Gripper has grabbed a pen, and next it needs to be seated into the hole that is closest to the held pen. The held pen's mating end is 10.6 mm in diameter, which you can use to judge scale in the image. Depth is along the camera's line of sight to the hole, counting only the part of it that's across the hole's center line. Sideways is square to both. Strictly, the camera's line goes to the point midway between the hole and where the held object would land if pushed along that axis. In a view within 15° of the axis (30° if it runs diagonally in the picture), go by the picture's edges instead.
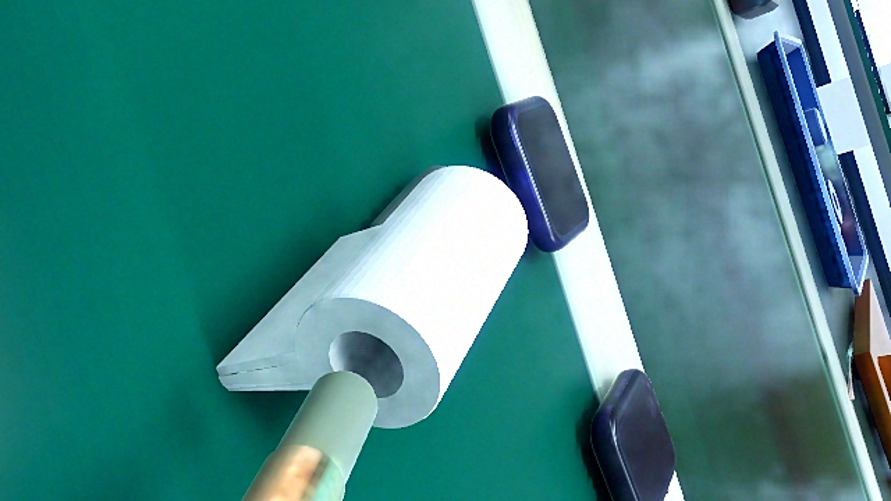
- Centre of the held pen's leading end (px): (347, 395)
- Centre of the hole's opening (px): (365, 365)
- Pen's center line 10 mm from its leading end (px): (324, 439)
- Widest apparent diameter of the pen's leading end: 68 px
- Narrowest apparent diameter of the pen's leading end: 54 px
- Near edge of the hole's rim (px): (383, 340)
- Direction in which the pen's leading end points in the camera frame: [0.19, -0.42, 0.89]
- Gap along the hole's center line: 10.4 mm
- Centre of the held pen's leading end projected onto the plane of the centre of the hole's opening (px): (377, 353)
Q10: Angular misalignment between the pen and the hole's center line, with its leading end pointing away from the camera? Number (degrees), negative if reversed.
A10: 9
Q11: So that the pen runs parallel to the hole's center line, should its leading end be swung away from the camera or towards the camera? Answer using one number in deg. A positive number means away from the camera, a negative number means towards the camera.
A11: -9
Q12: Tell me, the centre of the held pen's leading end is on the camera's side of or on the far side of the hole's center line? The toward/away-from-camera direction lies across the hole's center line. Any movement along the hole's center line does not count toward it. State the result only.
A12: Camera's side
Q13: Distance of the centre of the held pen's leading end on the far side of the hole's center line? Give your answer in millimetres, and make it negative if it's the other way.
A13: -3.5
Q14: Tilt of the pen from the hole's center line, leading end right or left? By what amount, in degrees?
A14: 5° left
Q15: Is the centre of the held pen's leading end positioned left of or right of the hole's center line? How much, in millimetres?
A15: 0.3 mm right
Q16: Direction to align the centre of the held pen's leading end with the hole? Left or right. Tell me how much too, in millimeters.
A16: 0.3 mm left
